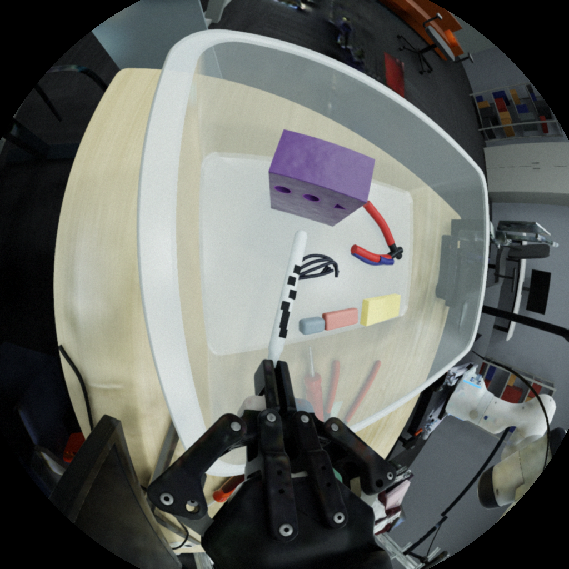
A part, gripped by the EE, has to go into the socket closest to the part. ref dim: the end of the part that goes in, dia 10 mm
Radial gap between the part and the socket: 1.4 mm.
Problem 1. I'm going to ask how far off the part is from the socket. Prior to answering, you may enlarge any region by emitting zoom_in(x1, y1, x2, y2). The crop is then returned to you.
zoom_in(240, 170, 350, 280)
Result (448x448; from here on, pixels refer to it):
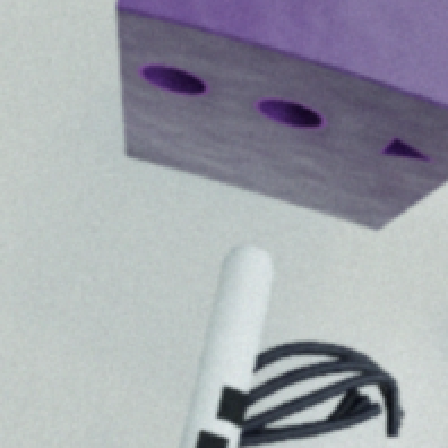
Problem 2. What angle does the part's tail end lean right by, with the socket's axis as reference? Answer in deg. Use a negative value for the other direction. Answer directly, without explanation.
3
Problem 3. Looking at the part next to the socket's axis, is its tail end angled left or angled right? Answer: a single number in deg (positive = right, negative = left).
3
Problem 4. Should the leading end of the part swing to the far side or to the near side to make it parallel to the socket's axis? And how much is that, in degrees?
18° to the near side
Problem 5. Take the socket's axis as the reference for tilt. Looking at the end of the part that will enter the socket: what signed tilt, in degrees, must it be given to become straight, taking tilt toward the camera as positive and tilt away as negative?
18°
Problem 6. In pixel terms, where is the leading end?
(250, 256)
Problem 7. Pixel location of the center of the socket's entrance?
(290, 113)
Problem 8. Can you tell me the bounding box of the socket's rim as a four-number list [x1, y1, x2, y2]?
[258, 99, 322, 127]
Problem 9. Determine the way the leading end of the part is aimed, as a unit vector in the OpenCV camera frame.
[0.22, -0.94, 0.26]
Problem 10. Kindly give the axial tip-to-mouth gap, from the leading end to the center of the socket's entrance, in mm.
29
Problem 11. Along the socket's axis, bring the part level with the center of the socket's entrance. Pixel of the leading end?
(289, 117)
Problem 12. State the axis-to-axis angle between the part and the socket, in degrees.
18
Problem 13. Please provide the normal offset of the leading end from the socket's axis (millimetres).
2
